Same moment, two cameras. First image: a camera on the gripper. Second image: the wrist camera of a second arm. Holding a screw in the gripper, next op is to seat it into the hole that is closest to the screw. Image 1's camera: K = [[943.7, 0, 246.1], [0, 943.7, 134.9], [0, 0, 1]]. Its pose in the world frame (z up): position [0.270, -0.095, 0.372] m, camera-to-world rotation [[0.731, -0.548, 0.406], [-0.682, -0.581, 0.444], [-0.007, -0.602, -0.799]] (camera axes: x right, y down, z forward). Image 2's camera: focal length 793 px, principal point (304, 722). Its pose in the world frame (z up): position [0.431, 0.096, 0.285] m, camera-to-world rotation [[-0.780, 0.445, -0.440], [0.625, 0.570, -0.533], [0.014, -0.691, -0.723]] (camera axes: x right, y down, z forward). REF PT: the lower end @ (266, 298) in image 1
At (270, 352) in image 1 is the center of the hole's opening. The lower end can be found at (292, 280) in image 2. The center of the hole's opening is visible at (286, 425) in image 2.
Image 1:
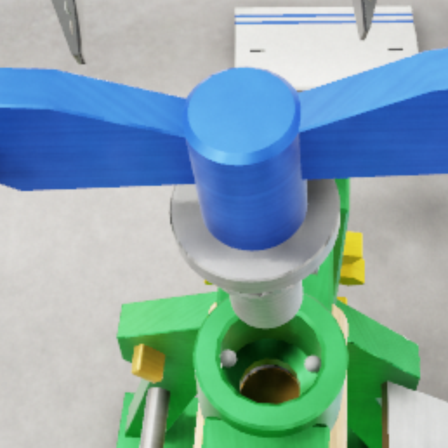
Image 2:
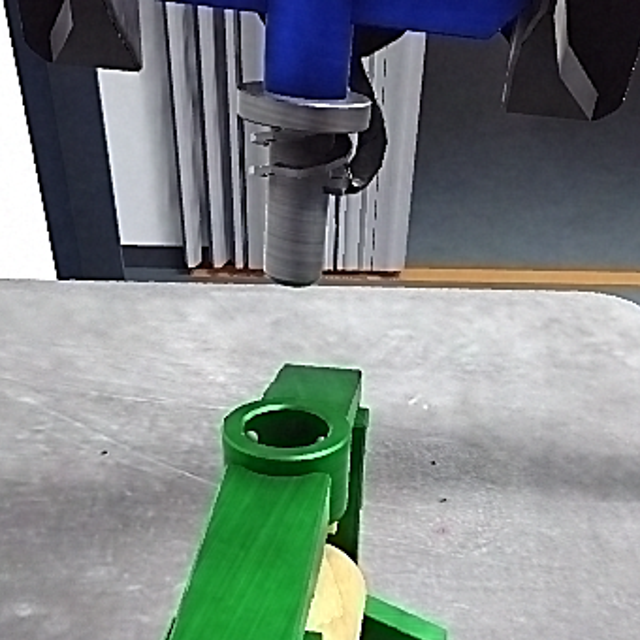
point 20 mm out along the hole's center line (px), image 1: (271, 305)
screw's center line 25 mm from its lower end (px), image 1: (256, 222)
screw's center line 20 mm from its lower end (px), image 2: (300, 162)
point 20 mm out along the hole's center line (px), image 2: (286, 334)
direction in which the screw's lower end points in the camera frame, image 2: [-0.09, 0.70, 0.71]
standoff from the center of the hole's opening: 29.4 mm
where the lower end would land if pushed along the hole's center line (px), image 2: (292, 418)
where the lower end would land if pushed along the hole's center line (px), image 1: (265, 369)
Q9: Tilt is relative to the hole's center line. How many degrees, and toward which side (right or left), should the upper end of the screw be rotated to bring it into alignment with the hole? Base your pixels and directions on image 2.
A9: 4° to the left
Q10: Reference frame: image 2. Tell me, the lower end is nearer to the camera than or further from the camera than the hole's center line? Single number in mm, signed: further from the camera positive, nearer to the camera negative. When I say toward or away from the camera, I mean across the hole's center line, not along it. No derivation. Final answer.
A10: +3.4
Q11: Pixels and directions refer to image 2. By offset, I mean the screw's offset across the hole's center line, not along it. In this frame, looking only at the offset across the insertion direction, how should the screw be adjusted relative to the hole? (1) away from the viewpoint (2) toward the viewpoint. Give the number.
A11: 2
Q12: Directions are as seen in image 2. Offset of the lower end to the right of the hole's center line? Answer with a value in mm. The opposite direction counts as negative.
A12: +1.3
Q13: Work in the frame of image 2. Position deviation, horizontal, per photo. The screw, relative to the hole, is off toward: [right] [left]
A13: Right
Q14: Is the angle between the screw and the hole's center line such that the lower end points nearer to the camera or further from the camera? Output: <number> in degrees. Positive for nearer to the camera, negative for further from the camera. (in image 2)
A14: +1
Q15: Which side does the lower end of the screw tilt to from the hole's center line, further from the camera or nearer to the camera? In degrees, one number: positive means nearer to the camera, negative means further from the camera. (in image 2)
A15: +1
